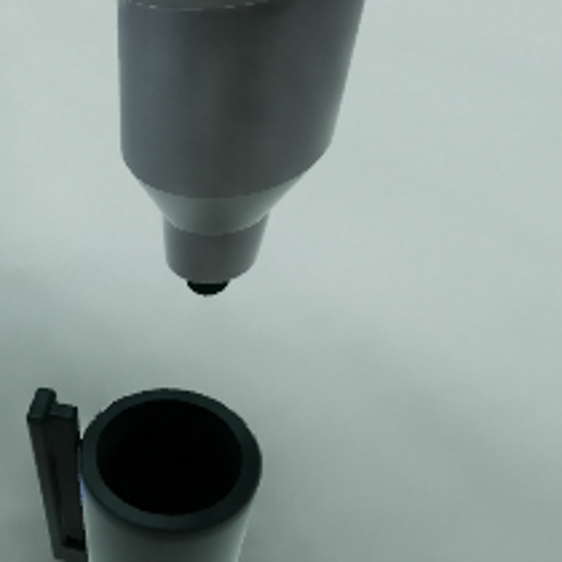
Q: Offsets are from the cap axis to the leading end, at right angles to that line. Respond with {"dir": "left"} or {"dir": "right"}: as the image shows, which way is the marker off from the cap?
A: {"dir": "right"}
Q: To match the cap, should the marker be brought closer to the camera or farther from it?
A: Closer
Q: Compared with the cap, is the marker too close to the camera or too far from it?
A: Too far
